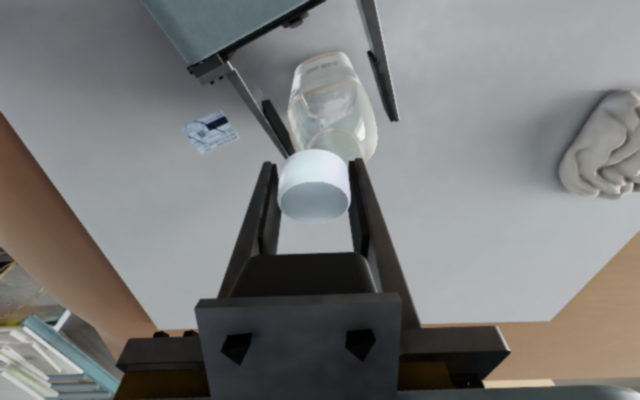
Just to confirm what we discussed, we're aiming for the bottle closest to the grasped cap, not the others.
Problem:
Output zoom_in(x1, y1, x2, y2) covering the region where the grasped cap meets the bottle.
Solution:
zoom_in(240, 50, 440, 250)
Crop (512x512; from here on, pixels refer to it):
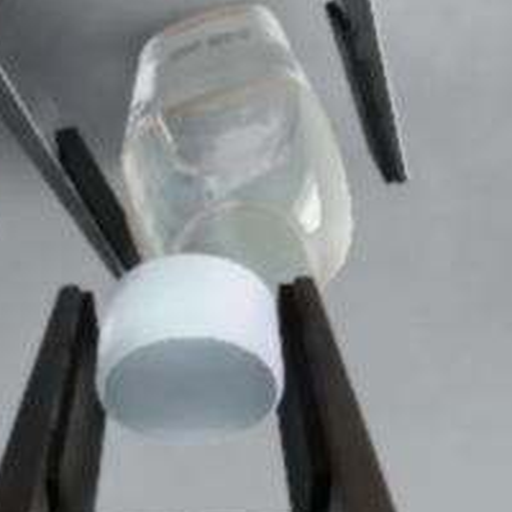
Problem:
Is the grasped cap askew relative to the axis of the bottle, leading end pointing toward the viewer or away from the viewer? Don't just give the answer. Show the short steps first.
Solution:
If it were straight, the grasped cap would be seen about 33° from end-on
It's seen about 46° from end-on
Its rear end leans 46 - 33 = 13° away from the viewer, so its leading end points toward the viewer
Answer: Toward
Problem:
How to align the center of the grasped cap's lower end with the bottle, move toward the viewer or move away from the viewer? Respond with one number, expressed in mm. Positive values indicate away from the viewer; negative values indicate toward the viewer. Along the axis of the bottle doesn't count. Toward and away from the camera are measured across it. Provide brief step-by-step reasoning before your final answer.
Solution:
Leading end at [189, 320], bottle at [248, 315]
Gap along the axis ≈ 9.4 mm
Pushed straight on, it lands at [189, 297]
Its miss has a component of 22.7 px toward the viewer
Scale that way ≈ 3.73 px/mm
Offset = 22.7 / 3.73 = 6.1 mm
Answer: 6.1
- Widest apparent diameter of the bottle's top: 143 px
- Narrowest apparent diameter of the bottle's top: 120 px
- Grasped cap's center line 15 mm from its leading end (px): [190, 374]
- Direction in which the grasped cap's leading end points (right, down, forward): [-0.02, -0.78, 0.63]
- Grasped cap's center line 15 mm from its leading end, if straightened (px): [190, 362]
